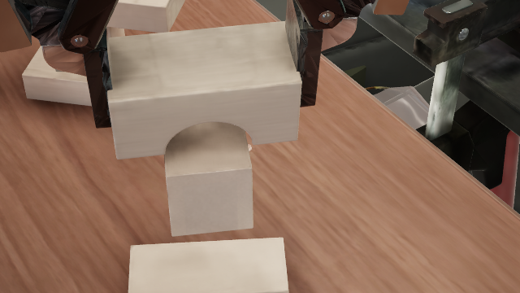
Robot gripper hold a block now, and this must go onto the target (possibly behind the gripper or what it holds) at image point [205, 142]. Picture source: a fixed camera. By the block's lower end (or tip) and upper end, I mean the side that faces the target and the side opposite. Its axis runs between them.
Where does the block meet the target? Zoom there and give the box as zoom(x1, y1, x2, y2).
zoom(90, 0, 350, 260)
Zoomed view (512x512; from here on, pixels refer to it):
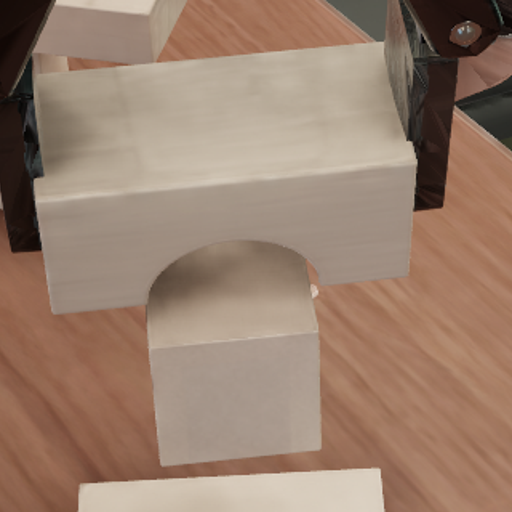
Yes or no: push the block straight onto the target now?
No. Tilt the block's upper end 9° away from the camera, pivoting on its lower end. Shift the block 4.8 mm towards the camera. Then push it straight on.
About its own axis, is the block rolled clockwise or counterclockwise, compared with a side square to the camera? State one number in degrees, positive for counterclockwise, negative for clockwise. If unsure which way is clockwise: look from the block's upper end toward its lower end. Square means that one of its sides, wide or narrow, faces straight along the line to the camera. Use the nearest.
5
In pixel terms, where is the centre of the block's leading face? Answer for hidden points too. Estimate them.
(222, 234)
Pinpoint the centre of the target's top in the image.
(226, 281)
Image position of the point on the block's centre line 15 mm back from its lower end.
(220, 174)
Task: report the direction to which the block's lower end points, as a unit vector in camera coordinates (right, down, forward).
[-0.02, 0.65, 0.76]
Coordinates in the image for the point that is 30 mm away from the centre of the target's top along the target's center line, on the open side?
(217, 142)
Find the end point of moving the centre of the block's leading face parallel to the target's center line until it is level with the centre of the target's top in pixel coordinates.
(224, 264)
